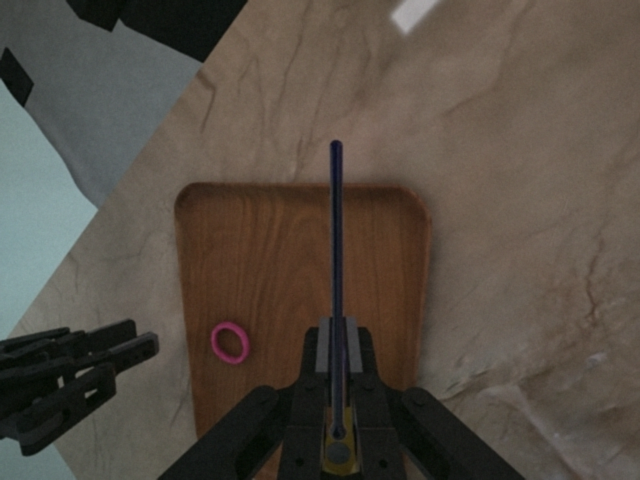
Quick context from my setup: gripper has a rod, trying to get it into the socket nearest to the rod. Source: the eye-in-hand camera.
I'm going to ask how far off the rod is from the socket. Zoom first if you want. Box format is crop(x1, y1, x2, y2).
crop(270, 340, 410, 480)
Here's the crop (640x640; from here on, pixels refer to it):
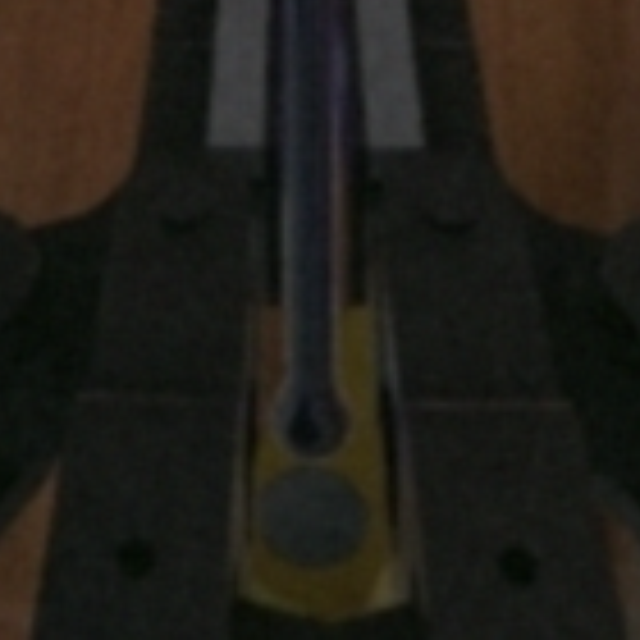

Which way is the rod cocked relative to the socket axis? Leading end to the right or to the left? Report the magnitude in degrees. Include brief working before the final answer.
Leading end at [312, 444]
50 mm back along its center line: [309, 84]
If it were straight, that would be at [325, 87]
The difference has a component of 16.6 px to the left
At about 8.57 px/mm, that's 16.6 / 8.57 = 1.9 mm
Its tail end leans asin(1.9 / 50) = 2° that way, so its leading end points to the right
=> right, 2 degrees

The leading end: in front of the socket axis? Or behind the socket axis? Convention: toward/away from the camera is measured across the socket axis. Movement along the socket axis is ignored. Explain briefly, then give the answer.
Leading end at [312, 444], socket at [312, 515]
Gap along the axis ≈ 25.5 mm
Pushed straight in, it lands at [305, 609]
Its miss has a component of 94.5 px toward the viewer
Scale that way ≈ 6.94 px/mm
Offset = 94.5 / 6.94 = 13.6 mm
=> in front
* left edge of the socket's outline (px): [258, 509]
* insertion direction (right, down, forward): [-0.02, 0.98, 0.22]
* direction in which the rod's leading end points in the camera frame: [0.02, 0.98, 0.21]
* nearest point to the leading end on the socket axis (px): [318, 358]
